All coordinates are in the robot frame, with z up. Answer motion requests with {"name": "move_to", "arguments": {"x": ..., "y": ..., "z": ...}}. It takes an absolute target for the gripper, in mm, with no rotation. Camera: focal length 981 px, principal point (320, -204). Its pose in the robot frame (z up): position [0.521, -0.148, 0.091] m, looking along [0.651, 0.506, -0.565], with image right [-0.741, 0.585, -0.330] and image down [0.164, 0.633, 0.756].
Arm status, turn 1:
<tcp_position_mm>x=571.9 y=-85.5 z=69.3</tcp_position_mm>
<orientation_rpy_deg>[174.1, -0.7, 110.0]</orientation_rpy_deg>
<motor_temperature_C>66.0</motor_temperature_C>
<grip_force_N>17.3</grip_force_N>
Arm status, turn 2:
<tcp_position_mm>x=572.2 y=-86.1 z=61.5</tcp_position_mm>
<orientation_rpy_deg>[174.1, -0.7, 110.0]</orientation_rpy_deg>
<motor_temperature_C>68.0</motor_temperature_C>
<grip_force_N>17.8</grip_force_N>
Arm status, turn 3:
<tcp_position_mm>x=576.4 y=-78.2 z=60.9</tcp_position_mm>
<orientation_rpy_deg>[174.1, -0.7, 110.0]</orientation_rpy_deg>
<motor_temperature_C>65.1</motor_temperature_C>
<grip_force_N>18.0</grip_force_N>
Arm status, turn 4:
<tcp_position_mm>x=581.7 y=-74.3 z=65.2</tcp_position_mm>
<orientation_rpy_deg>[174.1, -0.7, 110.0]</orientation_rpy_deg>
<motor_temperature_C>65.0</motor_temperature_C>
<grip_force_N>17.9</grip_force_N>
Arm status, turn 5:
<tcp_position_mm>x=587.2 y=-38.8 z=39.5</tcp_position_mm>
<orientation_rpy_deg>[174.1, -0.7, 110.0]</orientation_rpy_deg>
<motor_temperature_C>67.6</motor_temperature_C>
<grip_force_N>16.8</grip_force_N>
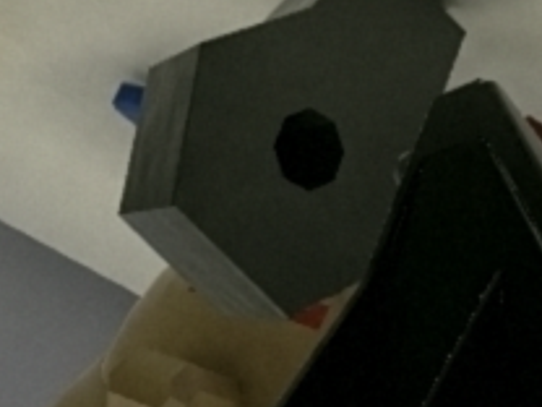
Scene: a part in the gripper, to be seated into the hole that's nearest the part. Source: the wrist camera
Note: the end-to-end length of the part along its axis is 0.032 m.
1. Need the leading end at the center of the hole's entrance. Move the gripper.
{"name": "move_to", "arguments": {"x": 608.3, "y": -37.7, "z": 36.5}}
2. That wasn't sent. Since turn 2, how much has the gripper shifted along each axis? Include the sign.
x=15.0 y=47.3 z=-22.0
